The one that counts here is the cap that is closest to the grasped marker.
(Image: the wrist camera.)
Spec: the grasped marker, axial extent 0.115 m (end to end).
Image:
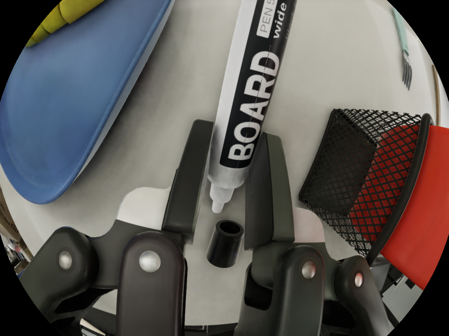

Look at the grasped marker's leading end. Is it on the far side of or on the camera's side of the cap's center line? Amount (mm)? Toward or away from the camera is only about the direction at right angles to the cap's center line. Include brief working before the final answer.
Leading end at (216, 210), cap at (230, 227)
Gap along the axis ≈ 5.6 mm
Pushed straight in, it lands at (214, 219)
Its miss has a component of 4.5 px away from the camera
Scale that way ≈ 0.99 px/mm
Offset = 4.5 / 0.99 = 4.5 mm
=> Far side, 4.5 mm

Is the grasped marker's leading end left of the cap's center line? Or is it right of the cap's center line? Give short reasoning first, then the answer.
Leading end at (216, 210), cap at (230, 227)
Gap along the axis ≈ 5.6 mm
Pushed straight in, it lands at (214, 219)
Its miss has a component of 17.1 px left
Scale that way ≈ 1.87 px/mm
Offset = 17.1 / 1.87 = 9.1 mm
=> Left

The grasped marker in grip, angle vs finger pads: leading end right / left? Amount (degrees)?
Right, 1°

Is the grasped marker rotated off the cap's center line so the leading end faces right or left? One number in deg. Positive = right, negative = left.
-3

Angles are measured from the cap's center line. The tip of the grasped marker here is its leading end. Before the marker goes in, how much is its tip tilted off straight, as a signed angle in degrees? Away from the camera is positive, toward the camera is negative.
+22°

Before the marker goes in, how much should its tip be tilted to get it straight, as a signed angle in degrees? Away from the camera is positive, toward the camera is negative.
-22°
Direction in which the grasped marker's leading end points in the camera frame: [-0.19, 0.79, 0.58]
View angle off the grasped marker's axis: 39°
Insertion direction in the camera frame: [-0.21, 0.95, 0.23]
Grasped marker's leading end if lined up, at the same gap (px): (232, 218)
